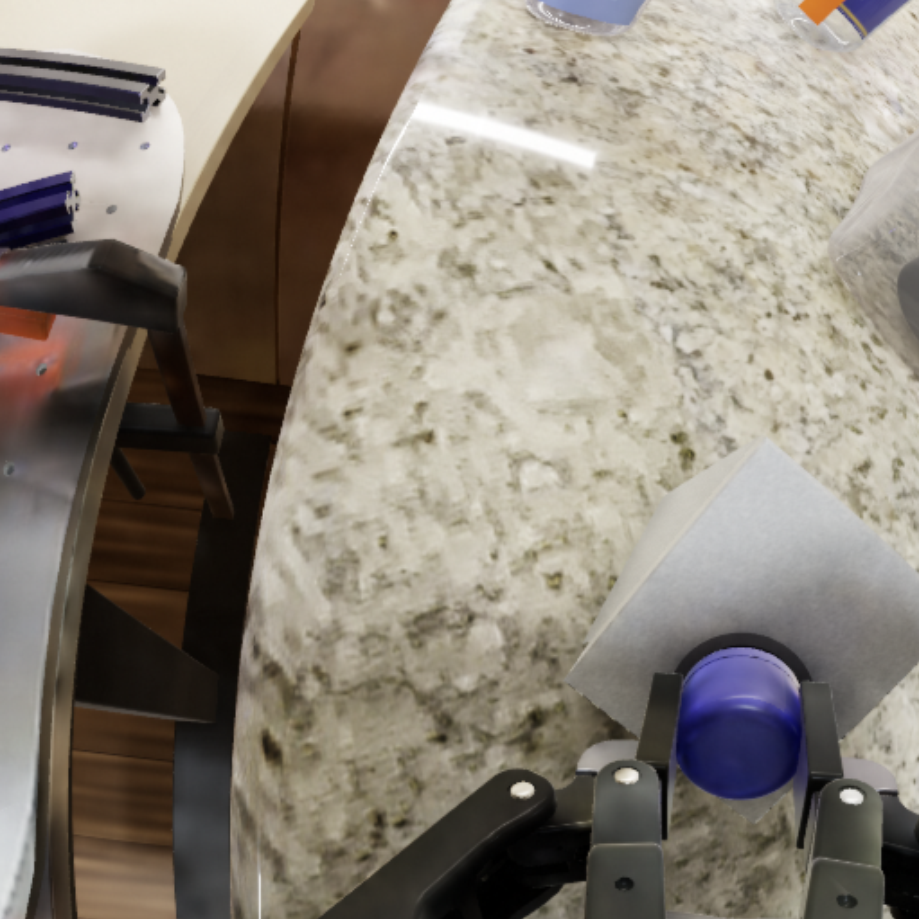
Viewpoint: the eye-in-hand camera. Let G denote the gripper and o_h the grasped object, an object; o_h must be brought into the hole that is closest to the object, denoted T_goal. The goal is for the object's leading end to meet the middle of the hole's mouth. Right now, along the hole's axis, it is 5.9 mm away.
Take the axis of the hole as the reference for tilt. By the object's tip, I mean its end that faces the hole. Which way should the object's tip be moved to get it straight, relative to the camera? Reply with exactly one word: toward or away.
away

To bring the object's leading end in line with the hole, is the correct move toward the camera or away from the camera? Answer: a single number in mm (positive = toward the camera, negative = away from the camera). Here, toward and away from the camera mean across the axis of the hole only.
-3.3

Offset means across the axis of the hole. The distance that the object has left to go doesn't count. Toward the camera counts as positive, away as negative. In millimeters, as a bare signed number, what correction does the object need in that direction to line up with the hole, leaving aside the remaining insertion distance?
-3.3

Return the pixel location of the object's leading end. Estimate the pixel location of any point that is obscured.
(741, 700)

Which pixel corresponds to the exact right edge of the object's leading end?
(801, 702)

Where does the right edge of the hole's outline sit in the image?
(802, 705)

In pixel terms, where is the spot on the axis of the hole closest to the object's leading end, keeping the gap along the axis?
(741, 712)

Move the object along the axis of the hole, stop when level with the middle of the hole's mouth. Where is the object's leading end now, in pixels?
(741, 691)
